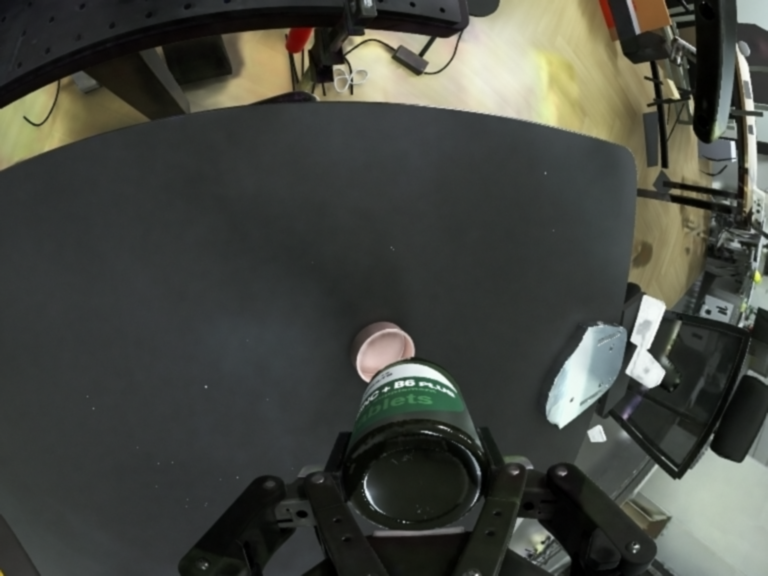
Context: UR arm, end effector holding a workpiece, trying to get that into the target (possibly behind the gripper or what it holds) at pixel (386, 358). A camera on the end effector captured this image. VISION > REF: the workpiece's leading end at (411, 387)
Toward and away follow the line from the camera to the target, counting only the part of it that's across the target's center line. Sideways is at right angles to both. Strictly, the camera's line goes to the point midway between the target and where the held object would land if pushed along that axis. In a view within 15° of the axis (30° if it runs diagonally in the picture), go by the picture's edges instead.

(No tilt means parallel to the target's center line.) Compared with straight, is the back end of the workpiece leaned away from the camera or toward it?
Toward the camera

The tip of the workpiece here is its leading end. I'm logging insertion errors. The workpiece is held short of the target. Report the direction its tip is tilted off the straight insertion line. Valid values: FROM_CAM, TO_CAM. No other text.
FROM_CAM

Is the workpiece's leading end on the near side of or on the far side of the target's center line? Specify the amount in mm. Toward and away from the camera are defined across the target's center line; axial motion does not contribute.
0 mm

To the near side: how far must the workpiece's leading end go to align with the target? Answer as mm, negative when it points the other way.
0

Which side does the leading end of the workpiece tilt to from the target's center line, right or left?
Right

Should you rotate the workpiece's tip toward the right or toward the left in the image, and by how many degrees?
Toward the left, 13.9°

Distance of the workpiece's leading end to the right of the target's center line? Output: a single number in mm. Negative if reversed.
0
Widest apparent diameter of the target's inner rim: 58 px
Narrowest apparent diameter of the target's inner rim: 46 px
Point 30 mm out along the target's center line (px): (401, 375)
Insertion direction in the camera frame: [-0.39, -0.28, 0.88]
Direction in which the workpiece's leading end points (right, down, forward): [0.06, -0.10, 0.99]
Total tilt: 28.7°
